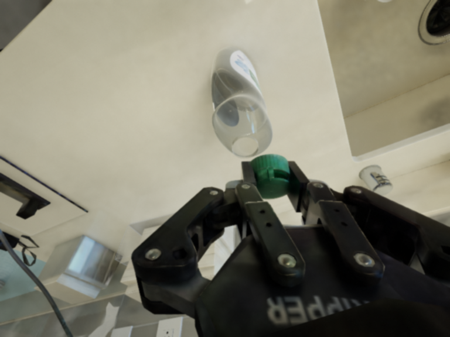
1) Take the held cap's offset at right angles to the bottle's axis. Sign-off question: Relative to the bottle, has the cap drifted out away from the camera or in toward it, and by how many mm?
In toward the camera, 4 mm

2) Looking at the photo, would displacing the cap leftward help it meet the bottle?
Yes

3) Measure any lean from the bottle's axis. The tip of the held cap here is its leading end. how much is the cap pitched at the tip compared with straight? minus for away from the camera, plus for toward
+13.7°
